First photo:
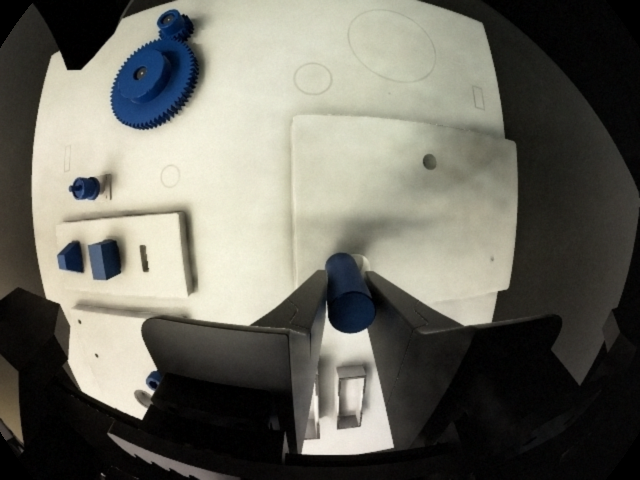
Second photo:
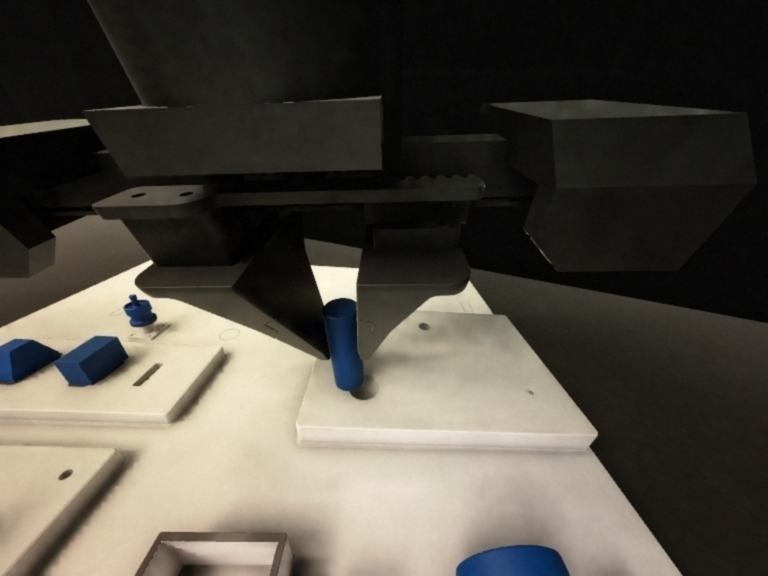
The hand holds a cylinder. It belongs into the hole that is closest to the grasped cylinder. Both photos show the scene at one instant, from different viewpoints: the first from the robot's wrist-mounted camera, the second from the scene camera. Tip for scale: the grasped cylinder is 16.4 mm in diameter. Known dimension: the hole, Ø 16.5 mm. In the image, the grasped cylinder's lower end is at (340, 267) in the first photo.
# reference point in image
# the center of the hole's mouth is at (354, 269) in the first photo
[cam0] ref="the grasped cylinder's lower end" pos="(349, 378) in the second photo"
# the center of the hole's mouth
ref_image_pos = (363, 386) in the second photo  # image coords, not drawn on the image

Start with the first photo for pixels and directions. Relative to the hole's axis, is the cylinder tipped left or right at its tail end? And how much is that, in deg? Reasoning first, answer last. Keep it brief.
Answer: Leading end at (340, 267)
30 mm back along its center line: (346, 291)
If it were straight, that would be at (353, 287)
The difference has a component of 6.5 px left
At about 2.44 px/mm, that's 6.5 / 2.44 = 2.7 mm
Its tail end leans asin(2.7 / 30) = 5° that way, so its leading end points right
Answer: Left, 5°
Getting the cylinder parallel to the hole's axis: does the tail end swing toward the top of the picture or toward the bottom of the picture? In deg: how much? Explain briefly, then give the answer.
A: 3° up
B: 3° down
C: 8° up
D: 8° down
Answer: Leading end at (340, 267)
30 mm back along its center line: (346, 291)
If it were straight, that would be at (353, 287)
The difference has a component of 3.8 px toward the bottom of the picture
At about 2.33 px/mm, that's 3.8 / 2.33 = 1.6 mm
Its tail end leans asin(1.6 / 30) = 3° that way, so its leading end points toward the top of the picture
Answer: A
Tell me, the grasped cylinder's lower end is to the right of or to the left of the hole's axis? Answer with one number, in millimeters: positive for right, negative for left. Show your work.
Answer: Leading end at (340, 267), hole at (354, 269)
Gap along the axis ≈ 3.2 mm
Pushed straight in, it lands at (339, 266)
Its miss has a component of 15.0 px left
Scale that way ≈ 1.86 px/mm
Offset = 15.0 / 1.86 = 8.1 mm
Answer: -8.1
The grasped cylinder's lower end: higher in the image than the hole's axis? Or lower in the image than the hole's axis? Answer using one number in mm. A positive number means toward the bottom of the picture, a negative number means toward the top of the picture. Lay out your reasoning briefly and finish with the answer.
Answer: Leading end at (340, 267), hole at (354, 269)
Gap along the axis ≈ 3.2 mm
Pushed straight in, it lands at (339, 266)
Its miss has a component of 3.9 px toward the top of the picture
Scale that way ≈ 1.83 px/mm
Offset = 3.9 / 1.83 = 2.1 mm
Answer: -2.1
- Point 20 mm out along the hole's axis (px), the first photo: (364, 281)
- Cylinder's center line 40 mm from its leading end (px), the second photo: (342, 322)
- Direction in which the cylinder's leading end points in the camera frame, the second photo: [0.02, 0.85, 0.52]
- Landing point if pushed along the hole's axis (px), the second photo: (349, 382)
